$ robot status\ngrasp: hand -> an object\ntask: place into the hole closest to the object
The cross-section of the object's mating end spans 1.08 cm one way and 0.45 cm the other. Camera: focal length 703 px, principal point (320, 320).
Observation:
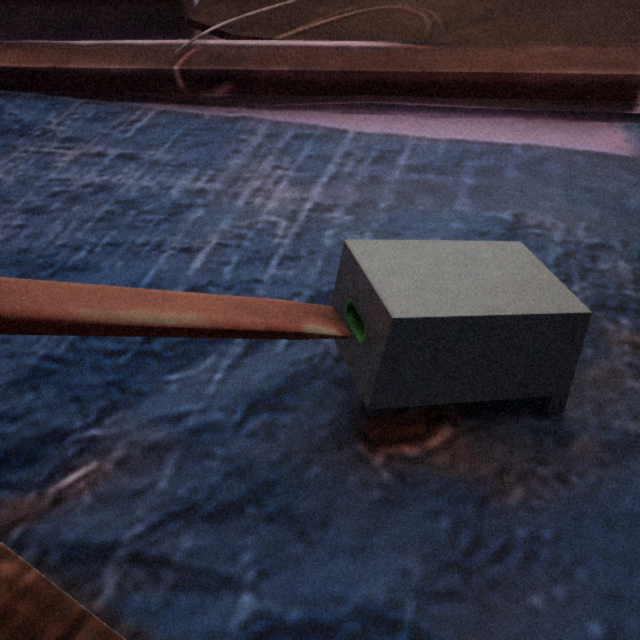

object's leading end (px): (341, 321)
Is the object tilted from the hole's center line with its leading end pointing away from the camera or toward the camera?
away
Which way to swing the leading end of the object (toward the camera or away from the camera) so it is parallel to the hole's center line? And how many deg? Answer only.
16 degrees toward
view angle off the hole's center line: 68 degrees
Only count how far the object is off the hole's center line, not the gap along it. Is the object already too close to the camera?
Yes
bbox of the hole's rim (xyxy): [346, 301, 364, 341]
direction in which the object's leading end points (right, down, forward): [0.82, 0.04, 0.57]
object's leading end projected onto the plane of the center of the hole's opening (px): (360, 321)
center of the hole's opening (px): (355, 321)
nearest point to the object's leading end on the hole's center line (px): (336, 321)
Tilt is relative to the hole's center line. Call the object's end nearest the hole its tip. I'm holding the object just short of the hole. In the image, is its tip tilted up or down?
Down
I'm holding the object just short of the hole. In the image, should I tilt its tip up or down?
Up
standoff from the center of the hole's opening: 5 mm
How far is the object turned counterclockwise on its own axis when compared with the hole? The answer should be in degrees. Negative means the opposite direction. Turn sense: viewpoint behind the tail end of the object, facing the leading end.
-7
